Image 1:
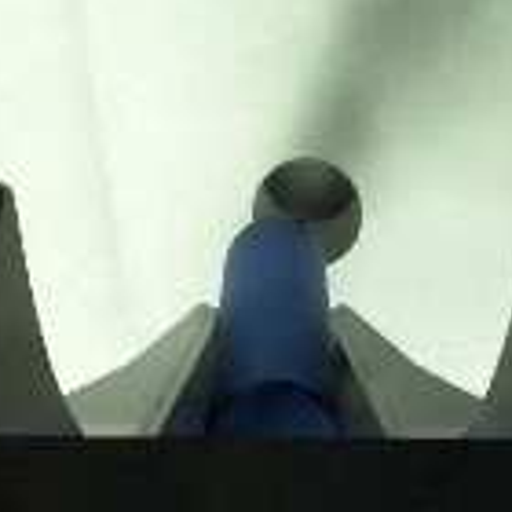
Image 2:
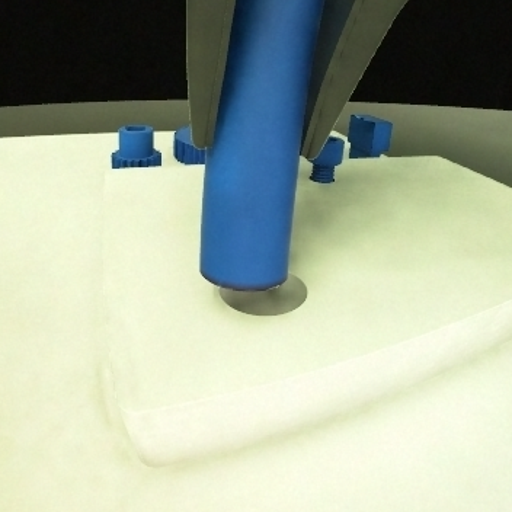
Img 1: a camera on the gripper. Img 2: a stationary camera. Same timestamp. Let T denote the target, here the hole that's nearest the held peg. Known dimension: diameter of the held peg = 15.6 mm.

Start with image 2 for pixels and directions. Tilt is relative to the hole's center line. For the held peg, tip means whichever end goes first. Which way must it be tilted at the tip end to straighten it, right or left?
right
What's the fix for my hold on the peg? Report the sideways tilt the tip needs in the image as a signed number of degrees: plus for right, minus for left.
3°
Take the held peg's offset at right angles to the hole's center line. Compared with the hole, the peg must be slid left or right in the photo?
Right
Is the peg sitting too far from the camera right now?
No
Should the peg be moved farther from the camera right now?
Yes
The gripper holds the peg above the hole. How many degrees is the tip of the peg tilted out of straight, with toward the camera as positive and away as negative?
+10°
